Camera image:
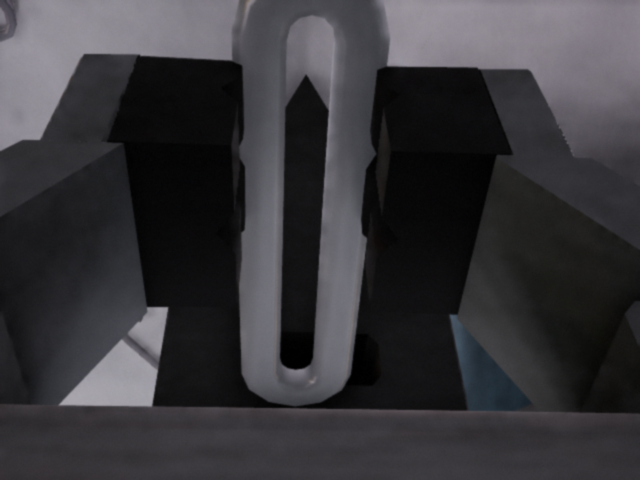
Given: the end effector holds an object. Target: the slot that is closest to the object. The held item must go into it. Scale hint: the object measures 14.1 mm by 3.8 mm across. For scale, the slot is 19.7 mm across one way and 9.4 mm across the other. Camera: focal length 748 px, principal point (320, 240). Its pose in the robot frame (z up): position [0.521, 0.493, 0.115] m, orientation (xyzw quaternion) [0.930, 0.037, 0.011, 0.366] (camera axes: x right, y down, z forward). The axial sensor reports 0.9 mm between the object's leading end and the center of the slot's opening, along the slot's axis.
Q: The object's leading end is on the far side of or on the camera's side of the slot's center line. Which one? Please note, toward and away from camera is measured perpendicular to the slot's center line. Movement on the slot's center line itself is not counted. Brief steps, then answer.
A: Leading end at (294, 399), slot at (312, 357)
Gap along the axis ≈ 0.9 mm
Pushed straight in, it lands at (294, 403)
Its miss has a component of 47.7 px towards the camera
Scale that way ≈ 5.82 px/mm
Offset = 47.7 / 5.82 = 8.2 mm
Answer: Camera's side
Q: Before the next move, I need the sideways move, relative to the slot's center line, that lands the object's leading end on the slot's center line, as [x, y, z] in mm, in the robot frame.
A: [2.3, 0.0, -8.1]
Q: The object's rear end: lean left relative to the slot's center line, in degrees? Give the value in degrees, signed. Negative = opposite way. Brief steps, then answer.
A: Leading end at (294, 399)
50 mm back along its center line: (309, 64)
If it were straight, that would be at (324, 76)
The difference has a component of 16.7 px left
At about 10.94 px/mm, that's 16.7 / 10.94 = 1.5 mm
Its rear end leans asin(1.5 / 50) = 2° that way, so its leading end points right
Answer: 2
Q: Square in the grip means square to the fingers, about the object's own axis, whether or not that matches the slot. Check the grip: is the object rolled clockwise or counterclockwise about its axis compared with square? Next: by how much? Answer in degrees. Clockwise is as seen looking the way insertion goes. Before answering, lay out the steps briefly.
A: Across its leading end, its midline runs from (264, 399) to (324, 399)
Square in the fingers, that would run from (264, 399) to (324, 400)
So it's rolled about 1° counterclockwise
Answer: Counterclockwise, 1°
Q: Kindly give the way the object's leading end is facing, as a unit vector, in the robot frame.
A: [0.03, -1.00, 0.04]
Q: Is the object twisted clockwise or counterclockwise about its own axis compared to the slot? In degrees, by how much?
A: 0°
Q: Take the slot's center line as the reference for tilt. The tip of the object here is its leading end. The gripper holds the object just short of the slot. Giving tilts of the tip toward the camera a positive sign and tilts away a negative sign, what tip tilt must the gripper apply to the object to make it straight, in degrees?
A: -2°
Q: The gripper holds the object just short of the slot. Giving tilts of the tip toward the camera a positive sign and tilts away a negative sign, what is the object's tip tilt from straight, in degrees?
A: +2°
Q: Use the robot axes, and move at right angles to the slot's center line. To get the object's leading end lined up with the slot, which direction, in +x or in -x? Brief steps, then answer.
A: Move right ≈ 1.8 mm, along [1.00, 0.00, 0.06]
Move away from the camera ≈ 8.2 mm, along [0.06, 0.00, -1.00]
x: 1.8 × 1.0 + 8.2 × 0.06 = 2.3 mm
Answer: +x
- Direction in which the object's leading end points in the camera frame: [-0.05, 0.76, 0.65]
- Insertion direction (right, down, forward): [-0.08, 0.73, 0.68]
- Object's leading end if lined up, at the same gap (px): (312, 353)
